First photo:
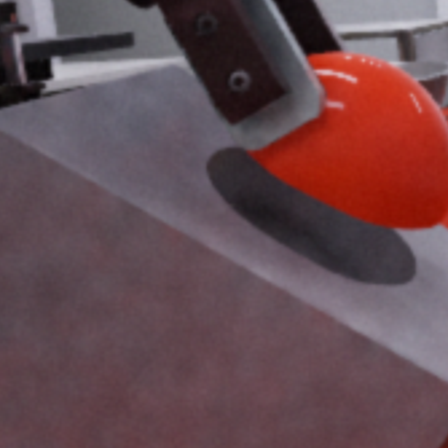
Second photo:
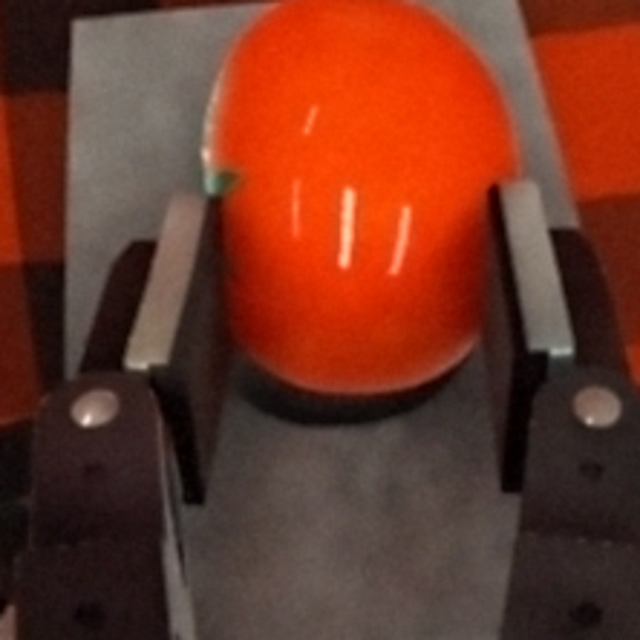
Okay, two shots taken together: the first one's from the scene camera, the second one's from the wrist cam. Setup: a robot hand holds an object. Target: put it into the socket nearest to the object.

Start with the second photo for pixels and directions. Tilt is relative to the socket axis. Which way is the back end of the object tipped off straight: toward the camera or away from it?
The back end is tipped toward the camera.
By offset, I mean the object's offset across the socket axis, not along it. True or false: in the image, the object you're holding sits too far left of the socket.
False
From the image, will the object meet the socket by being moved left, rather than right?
Yes
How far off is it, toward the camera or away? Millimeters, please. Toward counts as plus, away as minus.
+1.2 mm
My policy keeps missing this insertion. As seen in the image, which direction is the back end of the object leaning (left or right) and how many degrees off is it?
Right, 7 degrees
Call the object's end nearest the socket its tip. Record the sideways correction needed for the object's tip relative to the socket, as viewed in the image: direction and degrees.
Right, 7°
